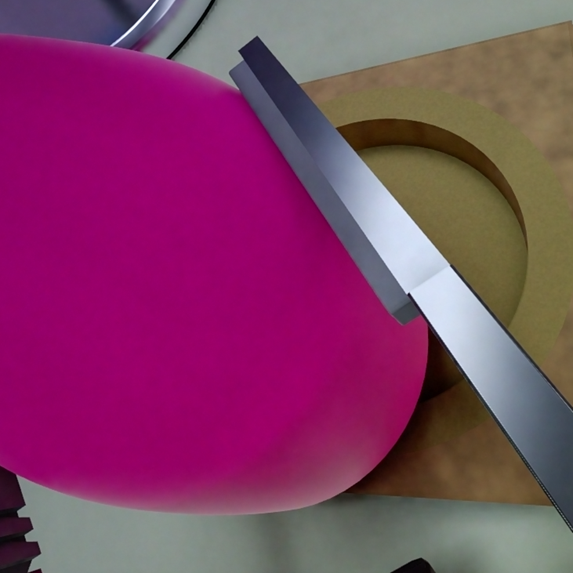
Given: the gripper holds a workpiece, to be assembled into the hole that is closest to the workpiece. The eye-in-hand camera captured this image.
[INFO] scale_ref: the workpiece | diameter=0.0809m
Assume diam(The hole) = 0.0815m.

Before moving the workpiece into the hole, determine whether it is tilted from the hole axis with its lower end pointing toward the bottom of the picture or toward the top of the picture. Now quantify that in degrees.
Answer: Down, 1.5°
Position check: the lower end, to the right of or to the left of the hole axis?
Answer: Left
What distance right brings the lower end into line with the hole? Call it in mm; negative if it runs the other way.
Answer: 24
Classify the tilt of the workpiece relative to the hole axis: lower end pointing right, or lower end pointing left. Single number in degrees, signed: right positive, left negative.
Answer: 0.5
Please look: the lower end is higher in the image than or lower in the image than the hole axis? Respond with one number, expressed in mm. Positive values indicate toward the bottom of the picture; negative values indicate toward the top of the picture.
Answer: 23
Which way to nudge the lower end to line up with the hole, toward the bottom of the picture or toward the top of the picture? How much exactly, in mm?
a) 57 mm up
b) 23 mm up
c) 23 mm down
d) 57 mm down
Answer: b
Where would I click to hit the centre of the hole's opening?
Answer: [359, 255]
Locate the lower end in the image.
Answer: [269, 342]
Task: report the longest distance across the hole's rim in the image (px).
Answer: 313 px
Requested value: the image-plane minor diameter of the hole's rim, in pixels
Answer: 284 px
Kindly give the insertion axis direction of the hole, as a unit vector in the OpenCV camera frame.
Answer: [0.40, 0.29, 0.87]
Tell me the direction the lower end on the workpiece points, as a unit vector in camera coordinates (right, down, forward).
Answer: [0.41, 0.31, 0.86]
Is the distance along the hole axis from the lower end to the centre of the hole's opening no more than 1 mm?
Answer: No
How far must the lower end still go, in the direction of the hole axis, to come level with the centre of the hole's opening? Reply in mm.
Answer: 6 mm
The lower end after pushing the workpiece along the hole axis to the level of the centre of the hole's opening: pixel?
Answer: [278, 346]
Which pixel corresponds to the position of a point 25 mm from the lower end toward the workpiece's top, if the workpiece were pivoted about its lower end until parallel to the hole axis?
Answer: [223, 322]
